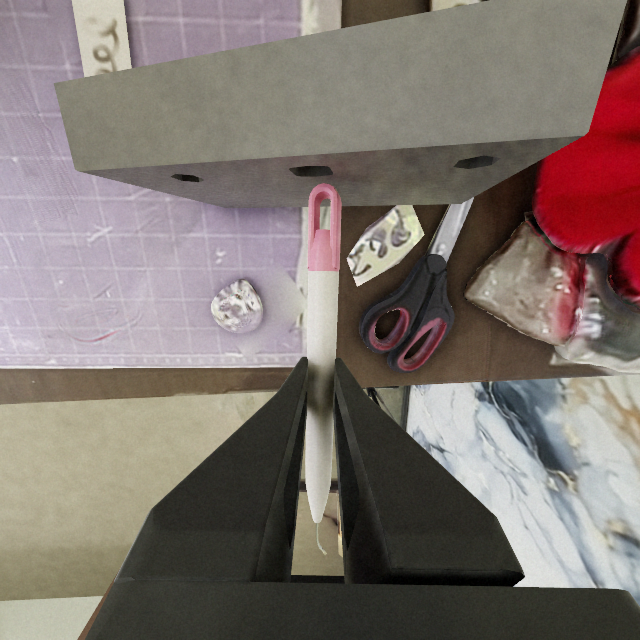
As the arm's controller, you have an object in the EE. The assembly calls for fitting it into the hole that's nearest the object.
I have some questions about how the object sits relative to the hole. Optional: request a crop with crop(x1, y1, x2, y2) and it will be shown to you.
crop(220, 150, 420, 350)
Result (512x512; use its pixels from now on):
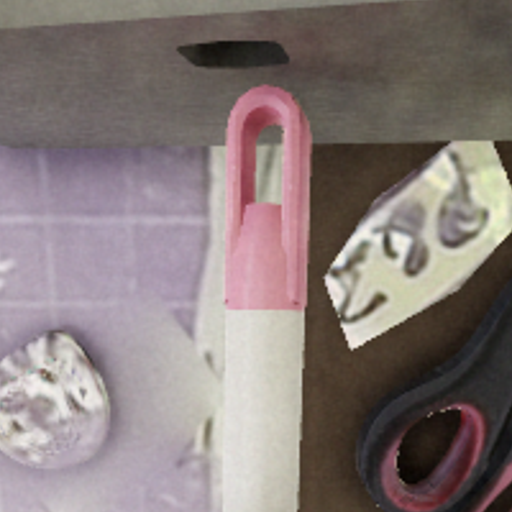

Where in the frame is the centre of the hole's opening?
(234, 55)

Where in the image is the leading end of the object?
(270, 91)

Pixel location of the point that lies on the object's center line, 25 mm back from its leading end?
(266, 260)

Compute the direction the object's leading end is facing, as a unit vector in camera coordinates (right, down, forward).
[0.02, -0.98, -0.17]

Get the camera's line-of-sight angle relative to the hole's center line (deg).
75

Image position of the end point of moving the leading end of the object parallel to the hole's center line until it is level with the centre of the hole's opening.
(271, 68)

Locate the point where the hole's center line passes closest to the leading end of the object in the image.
(234, 80)

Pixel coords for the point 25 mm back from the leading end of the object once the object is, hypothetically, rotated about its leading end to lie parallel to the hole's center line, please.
(266, 260)

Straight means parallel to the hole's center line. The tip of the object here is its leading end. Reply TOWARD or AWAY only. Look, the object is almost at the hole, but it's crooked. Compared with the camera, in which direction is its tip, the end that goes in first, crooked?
AWAY

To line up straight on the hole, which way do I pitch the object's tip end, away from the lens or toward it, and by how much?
Toward the lens, 7°

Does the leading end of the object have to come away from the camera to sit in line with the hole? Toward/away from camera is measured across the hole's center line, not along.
no

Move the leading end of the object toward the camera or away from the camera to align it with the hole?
toward
